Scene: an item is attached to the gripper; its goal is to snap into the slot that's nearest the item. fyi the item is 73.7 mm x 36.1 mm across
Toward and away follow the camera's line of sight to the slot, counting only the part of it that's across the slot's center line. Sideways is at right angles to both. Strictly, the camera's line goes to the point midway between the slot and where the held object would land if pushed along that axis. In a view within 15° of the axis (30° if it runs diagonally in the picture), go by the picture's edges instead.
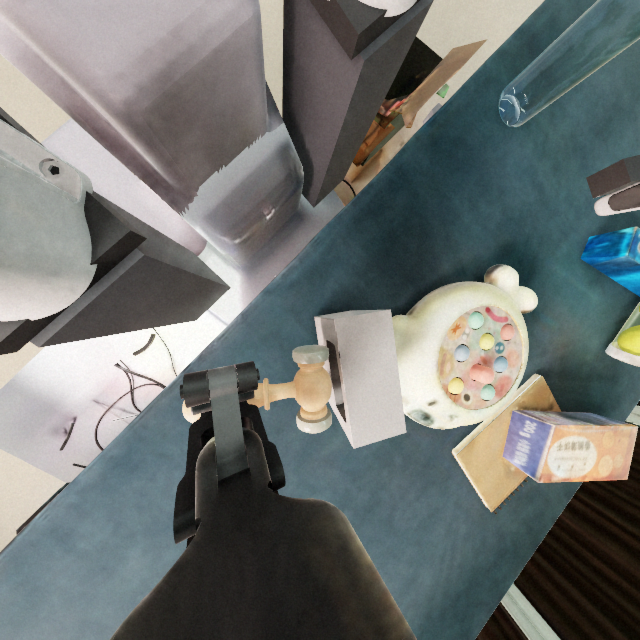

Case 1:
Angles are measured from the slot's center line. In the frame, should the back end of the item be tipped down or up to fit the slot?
down
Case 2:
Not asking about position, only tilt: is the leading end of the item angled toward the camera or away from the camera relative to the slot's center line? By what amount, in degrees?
away, 6 degrees
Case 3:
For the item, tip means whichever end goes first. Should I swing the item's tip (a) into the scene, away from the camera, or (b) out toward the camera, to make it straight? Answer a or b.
b
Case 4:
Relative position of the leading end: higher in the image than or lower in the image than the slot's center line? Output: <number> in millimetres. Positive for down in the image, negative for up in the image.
2.8
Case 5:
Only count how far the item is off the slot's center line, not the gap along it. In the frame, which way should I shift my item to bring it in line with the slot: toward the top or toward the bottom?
top
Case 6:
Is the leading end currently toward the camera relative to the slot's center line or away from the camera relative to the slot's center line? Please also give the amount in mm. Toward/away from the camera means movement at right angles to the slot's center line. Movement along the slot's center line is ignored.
Unclear from this view: somewhere between 5.0 mm toward and 15.0 mm away. I'd look again from closer, or from another side.
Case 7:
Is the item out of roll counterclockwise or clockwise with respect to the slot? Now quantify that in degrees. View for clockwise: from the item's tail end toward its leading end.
clockwise, 1 degree
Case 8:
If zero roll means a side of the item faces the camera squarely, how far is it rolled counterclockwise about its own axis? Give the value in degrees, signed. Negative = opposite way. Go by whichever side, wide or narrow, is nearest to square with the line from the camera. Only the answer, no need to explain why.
-23
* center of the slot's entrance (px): (335, 379)
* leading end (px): (330, 383)
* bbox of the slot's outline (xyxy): [325, 338, 347, 426]
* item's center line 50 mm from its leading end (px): (277, 391)
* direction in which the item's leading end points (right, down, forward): [0.96, -0.07, 0.27]
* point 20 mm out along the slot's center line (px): (315, 383)
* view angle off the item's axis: 73 degrees
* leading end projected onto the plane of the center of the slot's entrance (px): (336, 381)
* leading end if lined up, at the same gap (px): (329, 380)
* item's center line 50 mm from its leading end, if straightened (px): (278, 395)
